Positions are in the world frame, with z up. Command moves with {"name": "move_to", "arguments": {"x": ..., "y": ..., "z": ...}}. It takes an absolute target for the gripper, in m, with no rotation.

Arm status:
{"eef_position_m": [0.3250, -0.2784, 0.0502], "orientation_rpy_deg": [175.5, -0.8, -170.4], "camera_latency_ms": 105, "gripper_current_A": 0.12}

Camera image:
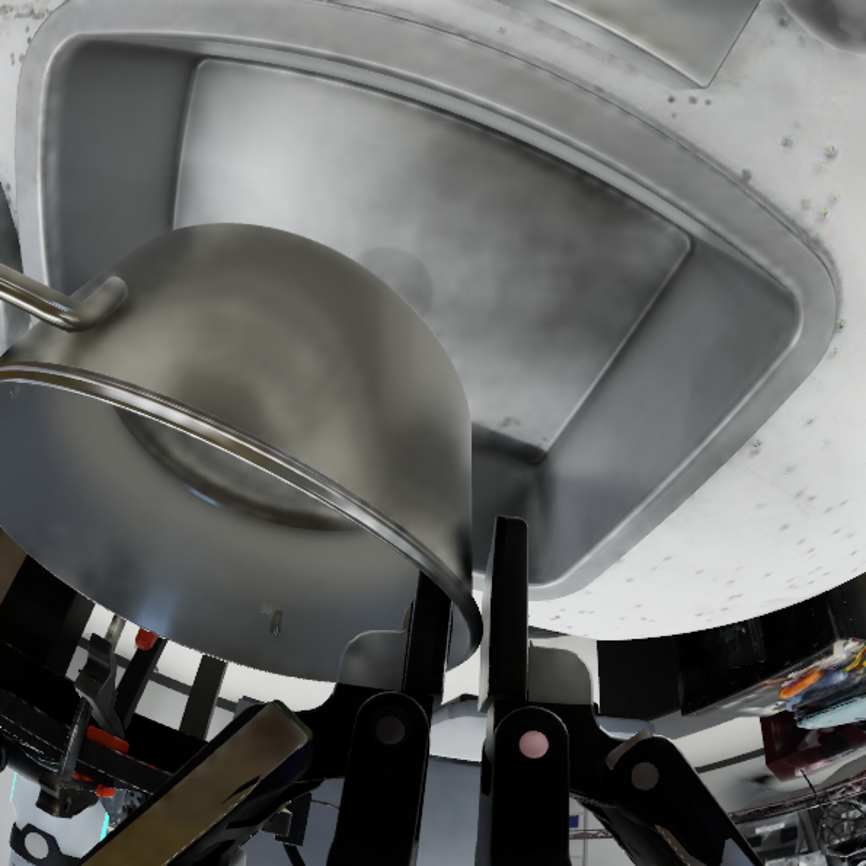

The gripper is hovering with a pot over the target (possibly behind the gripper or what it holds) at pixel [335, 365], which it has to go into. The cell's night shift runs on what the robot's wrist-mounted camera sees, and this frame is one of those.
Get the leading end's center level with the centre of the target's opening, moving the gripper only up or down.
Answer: {"name": "move_to", "arguments": {"x": 0.3250, "y": -0.2784, "z": 0.0409}}

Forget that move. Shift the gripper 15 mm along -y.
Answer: {"name": "move_to", "arguments": {"x": 0.3250, "y": -0.2934, "z": 0.0502}}
